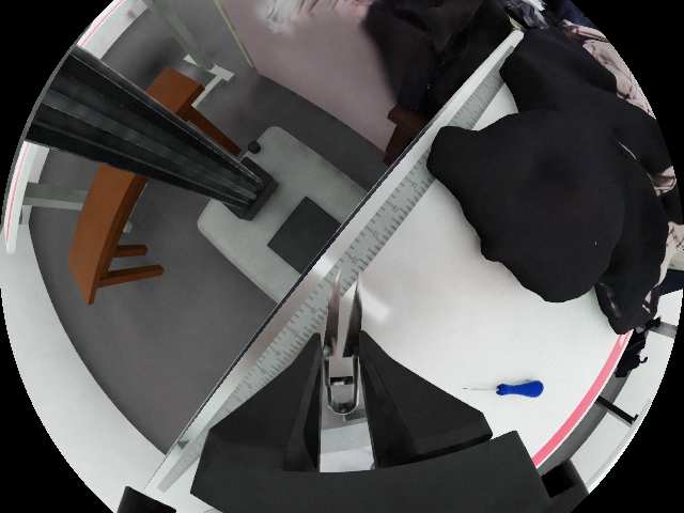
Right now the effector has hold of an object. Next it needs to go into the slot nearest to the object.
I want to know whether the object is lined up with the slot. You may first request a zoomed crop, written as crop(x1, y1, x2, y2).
crop(260, 310, 390, 440)
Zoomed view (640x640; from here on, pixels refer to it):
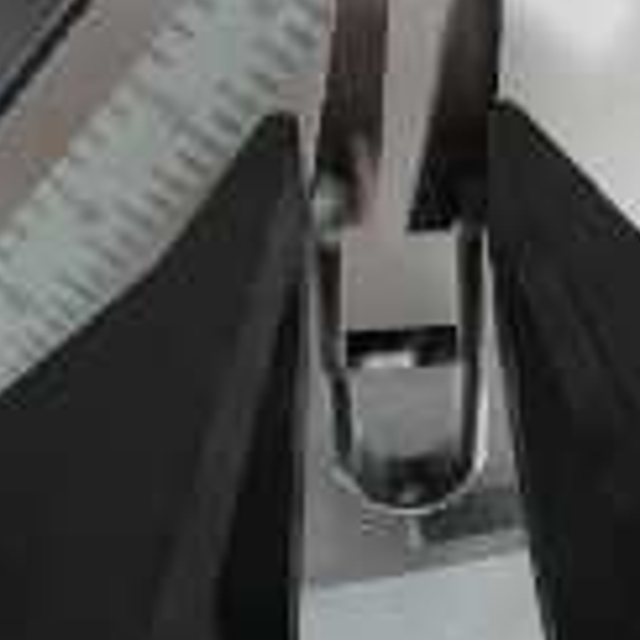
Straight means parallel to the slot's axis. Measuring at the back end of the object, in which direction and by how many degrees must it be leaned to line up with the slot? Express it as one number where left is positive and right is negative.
+10°
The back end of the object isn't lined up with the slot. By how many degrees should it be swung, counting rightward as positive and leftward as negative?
-10°
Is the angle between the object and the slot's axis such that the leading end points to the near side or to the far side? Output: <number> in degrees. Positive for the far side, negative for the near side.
25
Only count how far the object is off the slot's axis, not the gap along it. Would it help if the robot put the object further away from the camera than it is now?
No
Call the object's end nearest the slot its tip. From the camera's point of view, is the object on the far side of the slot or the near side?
The far side
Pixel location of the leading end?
[408, 490]
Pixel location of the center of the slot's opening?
[482, 511]
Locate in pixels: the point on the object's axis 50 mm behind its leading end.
[408, 291]
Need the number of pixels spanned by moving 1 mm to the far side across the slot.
4.3
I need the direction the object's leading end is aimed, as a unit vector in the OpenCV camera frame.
[0.00, 0.90, 0.43]
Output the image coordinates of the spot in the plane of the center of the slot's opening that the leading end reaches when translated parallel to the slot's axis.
[417, 512]
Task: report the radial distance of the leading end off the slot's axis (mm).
10 mm
